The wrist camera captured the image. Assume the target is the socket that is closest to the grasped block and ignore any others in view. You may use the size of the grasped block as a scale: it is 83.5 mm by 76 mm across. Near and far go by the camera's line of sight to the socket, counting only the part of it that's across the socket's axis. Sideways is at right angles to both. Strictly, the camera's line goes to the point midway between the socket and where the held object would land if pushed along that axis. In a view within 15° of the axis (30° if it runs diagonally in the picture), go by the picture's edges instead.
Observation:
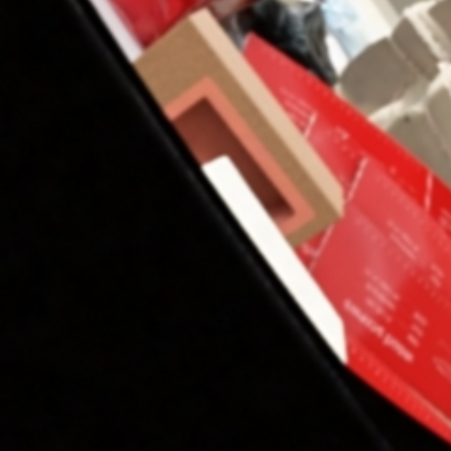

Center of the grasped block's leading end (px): [192, 301]
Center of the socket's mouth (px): [188, 199]
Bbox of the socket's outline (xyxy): [85, 94, 297, 292]
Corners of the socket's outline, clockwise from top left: [85, 185], [205, 94], [297, 213], [173, 292]
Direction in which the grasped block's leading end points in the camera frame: [0.09, 0.00, 1.00]
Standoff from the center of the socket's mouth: 107 mm
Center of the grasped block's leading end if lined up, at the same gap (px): [131, 298]
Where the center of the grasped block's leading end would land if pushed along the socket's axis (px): [233, 200]
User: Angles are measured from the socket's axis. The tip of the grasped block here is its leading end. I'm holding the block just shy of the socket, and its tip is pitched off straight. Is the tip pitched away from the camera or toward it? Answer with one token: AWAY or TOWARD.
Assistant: AWAY
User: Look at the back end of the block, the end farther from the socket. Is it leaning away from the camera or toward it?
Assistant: Toward it
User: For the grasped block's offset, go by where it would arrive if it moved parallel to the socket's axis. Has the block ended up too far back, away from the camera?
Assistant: No
